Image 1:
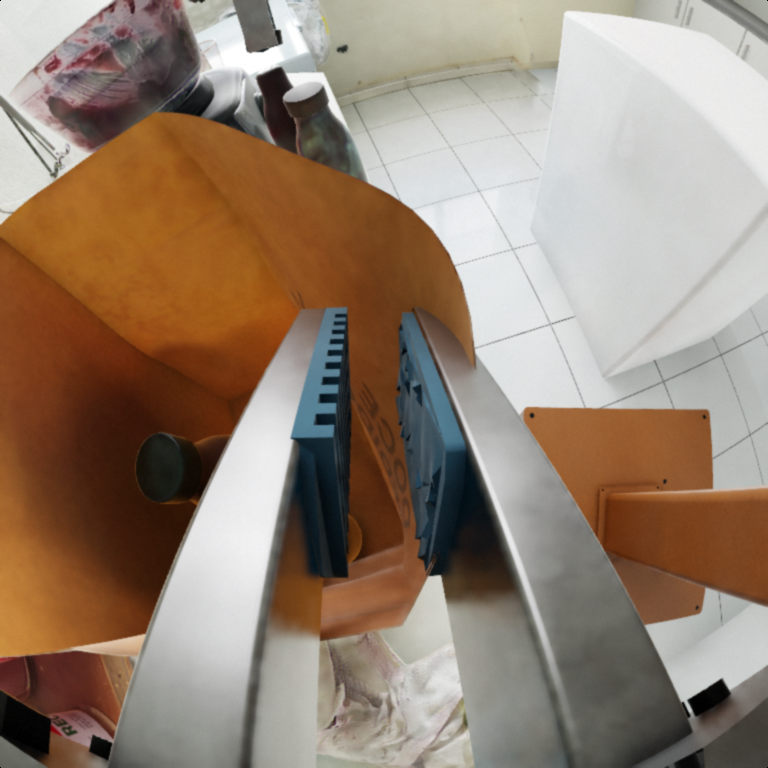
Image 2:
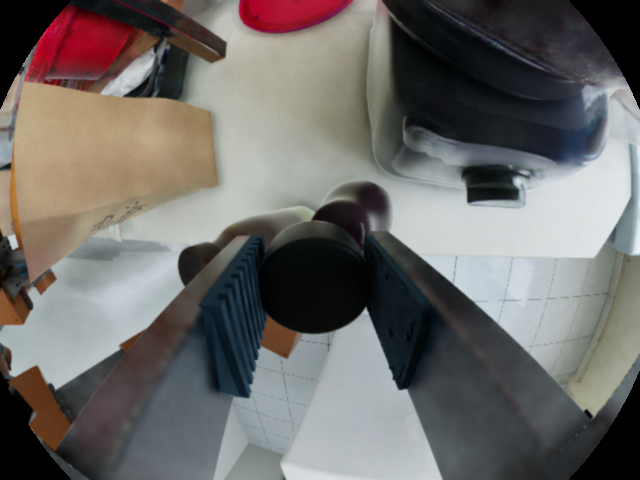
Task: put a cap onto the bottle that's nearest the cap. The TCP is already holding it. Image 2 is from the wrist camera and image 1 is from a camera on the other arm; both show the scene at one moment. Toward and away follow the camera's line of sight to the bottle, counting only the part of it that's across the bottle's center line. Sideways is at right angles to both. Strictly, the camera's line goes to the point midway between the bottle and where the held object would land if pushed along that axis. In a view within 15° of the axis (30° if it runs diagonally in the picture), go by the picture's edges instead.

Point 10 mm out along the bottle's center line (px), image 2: [330, 239]
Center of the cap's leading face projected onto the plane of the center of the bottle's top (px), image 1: [274, 68]
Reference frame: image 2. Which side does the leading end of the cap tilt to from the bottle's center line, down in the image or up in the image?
Up
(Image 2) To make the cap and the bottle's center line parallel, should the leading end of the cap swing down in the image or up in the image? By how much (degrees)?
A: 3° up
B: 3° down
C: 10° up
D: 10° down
D
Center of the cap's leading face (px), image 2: [313, 267]
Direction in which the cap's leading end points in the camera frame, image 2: [-0.05, -0.38, 0.92]
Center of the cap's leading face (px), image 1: [264, 48]
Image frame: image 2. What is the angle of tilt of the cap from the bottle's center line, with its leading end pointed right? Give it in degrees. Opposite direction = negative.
-19
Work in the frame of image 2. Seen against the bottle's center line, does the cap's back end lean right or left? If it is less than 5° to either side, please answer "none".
Right
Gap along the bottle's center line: 23 mm
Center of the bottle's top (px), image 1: [267, 70]
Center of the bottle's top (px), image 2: [336, 234]
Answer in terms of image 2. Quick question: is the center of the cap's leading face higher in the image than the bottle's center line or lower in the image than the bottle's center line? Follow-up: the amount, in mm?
Lower, 6 mm
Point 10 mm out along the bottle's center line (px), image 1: [263, 61]
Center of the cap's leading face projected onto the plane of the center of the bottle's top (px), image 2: [330, 249]
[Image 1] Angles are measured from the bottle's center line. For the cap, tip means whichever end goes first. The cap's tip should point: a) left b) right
b
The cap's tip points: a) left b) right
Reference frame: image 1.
a
